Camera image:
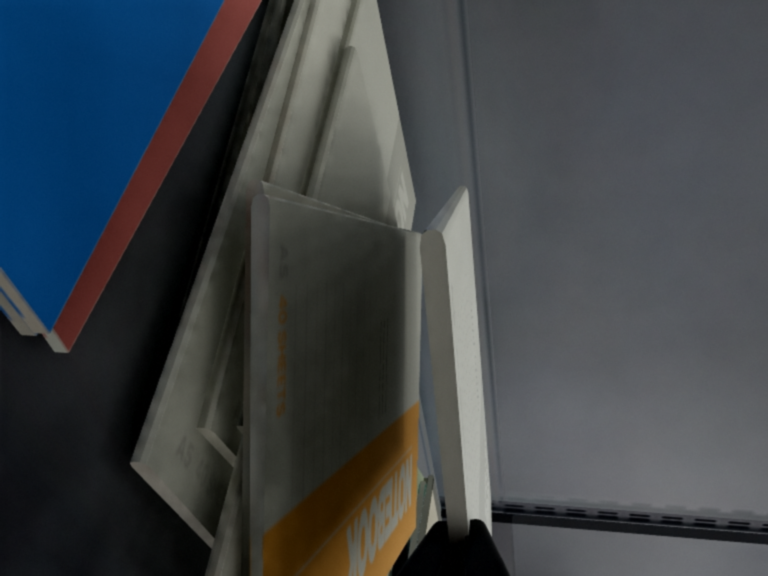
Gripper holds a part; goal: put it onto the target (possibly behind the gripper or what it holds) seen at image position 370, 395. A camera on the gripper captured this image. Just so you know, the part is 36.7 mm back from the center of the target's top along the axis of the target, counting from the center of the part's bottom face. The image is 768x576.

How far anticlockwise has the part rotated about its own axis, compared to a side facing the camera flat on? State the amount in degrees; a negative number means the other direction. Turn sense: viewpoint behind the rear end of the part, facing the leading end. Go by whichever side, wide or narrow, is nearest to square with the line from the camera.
+19

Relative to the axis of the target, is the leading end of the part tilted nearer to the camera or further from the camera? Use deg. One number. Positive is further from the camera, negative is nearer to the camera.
-4

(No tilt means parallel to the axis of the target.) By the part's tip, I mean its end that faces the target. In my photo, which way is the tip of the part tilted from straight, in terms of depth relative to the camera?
Toward the camera

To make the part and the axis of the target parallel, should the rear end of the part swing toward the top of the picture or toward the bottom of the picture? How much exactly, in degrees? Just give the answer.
7° down

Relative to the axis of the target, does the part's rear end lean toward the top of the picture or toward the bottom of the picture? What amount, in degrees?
7° up

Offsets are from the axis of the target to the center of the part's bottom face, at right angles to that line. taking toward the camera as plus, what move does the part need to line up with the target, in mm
-24.0 mm

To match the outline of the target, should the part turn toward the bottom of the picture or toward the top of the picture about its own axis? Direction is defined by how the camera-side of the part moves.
up

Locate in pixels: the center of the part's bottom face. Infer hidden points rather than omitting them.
(466, 423)

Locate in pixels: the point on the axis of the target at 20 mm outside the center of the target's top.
(426, 397)

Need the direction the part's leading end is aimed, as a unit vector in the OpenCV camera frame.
[-0.99, 0.09, 0.14]

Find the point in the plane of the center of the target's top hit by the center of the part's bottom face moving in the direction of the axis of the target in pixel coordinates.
(351, 417)
